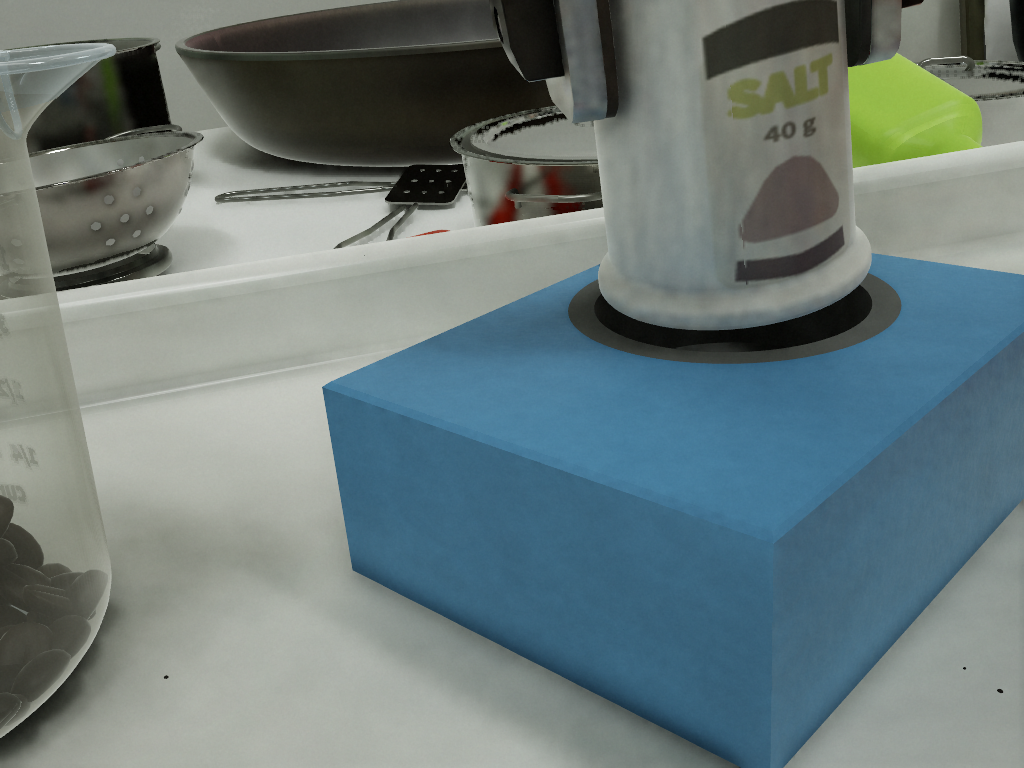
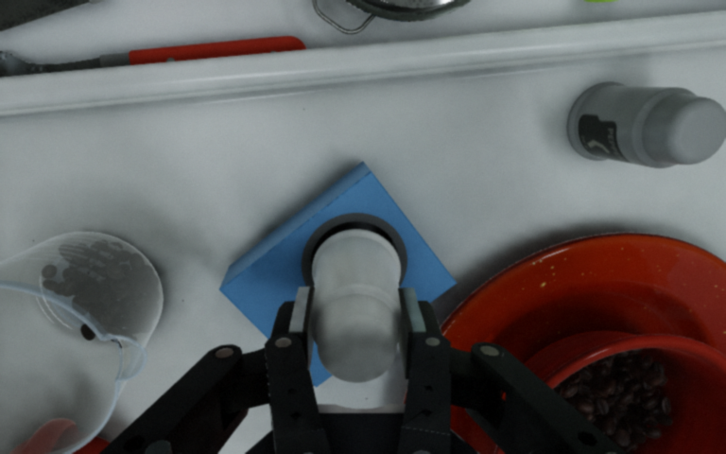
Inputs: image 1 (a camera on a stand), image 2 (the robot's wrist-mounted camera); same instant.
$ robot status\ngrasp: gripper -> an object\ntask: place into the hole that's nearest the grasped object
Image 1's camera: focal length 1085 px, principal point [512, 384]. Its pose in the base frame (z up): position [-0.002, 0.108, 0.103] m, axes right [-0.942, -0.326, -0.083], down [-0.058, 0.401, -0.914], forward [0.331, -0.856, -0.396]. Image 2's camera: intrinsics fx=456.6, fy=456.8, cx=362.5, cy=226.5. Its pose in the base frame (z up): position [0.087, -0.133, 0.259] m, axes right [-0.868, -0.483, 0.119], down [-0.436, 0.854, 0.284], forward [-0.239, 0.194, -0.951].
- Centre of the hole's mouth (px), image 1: [729, 301]
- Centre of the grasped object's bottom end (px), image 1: [731, 272]
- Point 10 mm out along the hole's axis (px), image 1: [729, 244]
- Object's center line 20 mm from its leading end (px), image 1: [722, 157]
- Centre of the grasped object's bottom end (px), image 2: [356, 269]
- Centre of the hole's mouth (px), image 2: [355, 264]
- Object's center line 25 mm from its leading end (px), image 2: [356, 293]
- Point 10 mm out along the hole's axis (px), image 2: [357, 271]
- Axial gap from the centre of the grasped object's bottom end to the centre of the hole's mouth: 0.5 cm
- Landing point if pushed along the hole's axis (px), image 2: [355, 265]
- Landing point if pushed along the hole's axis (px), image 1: [731, 302]
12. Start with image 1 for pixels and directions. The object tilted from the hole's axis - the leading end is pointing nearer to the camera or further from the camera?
Further
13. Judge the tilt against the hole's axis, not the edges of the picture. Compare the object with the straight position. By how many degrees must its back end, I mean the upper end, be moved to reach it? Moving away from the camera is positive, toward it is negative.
+5.7°
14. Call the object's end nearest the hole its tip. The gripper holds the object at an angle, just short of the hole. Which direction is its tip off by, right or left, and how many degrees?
Right, 4.1 degrees
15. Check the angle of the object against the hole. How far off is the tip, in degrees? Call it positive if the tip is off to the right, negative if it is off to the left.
+4.1°
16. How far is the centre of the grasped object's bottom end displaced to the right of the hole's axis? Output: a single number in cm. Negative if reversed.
0.0
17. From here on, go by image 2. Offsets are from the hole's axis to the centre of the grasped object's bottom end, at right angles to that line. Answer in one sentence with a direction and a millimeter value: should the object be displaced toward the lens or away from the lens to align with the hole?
It should be displaced 1 mm toward the lens.
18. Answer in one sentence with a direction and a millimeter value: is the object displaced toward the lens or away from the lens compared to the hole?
It is displaced 1 mm away from the lens.
